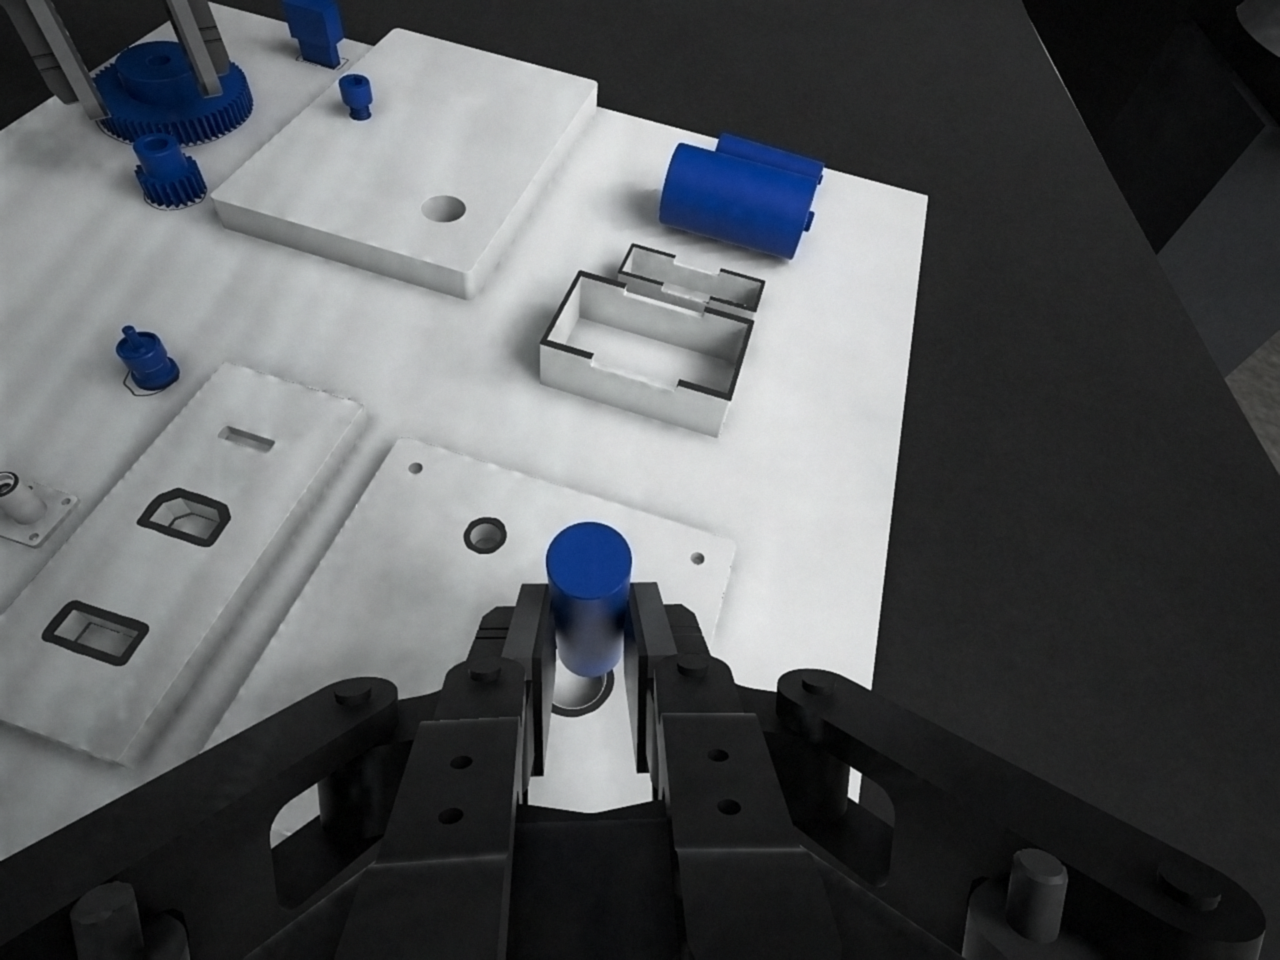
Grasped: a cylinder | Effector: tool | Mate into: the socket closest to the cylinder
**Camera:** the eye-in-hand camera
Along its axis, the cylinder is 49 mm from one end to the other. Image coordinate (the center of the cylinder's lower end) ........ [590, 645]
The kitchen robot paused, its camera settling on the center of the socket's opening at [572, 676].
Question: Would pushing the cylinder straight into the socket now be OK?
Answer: No. Tilt the cylinder's rear end 3° right and 3° away from the camera, pivoting on its bottom. Move the cylinder 3.5 mm left and 1.0 mm towards the camera. Then guide it straight in.
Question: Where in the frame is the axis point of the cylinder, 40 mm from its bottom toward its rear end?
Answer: [589, 578]
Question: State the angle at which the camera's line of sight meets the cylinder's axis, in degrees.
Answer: 19°
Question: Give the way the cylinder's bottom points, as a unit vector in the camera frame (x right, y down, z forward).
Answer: [-0.05, 0.52, 0.85]
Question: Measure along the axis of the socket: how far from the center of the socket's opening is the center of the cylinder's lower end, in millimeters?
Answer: 19.9 mm
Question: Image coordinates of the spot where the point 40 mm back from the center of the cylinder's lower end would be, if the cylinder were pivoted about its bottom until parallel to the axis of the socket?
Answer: [601, 568]
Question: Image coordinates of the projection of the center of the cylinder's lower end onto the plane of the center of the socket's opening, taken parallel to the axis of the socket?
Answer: [586, 673]
